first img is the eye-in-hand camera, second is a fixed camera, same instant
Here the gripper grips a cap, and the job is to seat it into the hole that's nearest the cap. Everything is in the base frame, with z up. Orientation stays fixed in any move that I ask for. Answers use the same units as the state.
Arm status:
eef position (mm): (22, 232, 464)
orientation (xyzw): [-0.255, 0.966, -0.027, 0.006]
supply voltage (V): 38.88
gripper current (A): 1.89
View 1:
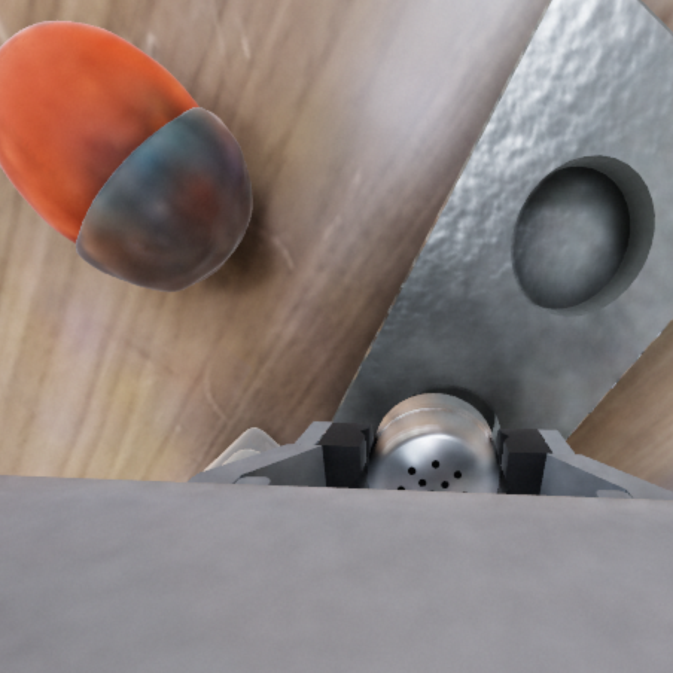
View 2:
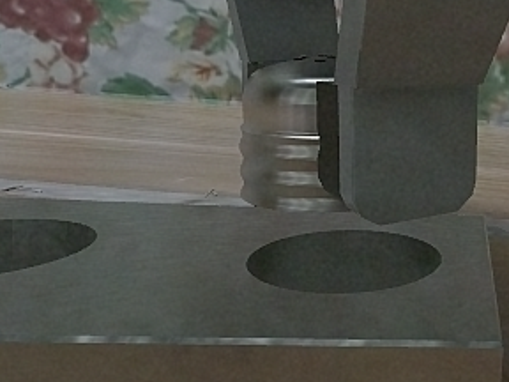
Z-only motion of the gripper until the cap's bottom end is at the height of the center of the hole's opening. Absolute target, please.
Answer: (22, 232, 450)

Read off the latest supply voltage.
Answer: 38.88 V
